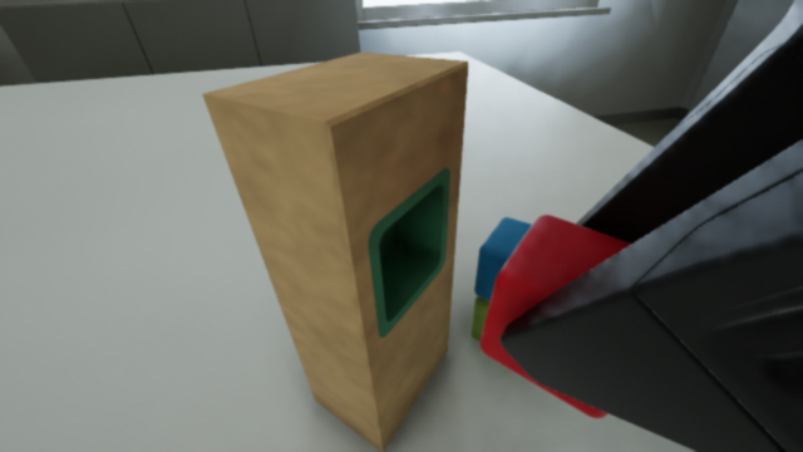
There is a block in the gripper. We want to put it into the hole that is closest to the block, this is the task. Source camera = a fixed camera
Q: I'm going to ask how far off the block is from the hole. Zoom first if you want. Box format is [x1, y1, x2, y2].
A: [300, 130, 580, 410]
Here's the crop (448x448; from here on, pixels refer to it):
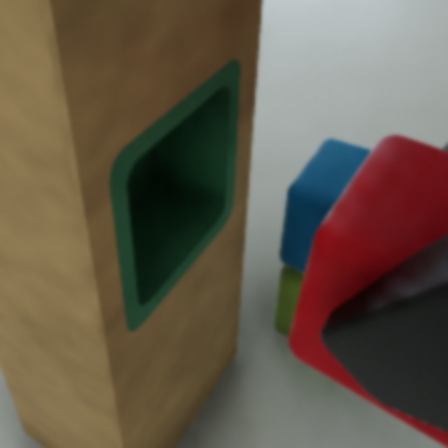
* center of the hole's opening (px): [185, 195]
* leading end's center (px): [331, 239]
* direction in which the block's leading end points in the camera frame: [-0.81, -0.37, 0.46]
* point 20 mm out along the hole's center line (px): [299, 241]
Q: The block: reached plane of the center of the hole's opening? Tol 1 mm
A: no
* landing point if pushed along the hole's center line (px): [183, 181]
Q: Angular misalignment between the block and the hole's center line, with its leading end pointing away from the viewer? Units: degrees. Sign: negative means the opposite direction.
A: -1
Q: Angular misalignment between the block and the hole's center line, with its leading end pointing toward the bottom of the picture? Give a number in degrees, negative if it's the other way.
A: -4
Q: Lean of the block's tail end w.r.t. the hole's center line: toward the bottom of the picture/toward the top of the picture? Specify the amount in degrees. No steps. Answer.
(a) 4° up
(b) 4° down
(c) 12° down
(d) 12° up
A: b
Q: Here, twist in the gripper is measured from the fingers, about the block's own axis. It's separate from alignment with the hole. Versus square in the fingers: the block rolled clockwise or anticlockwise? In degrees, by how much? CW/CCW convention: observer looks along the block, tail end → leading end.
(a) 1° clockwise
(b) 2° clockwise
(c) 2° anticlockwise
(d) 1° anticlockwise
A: c
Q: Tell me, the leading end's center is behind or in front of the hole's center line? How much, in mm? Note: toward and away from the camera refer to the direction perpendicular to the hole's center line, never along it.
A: 2.8 mm in front
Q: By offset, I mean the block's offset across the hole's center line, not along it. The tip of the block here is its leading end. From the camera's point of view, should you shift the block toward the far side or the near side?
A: The far side
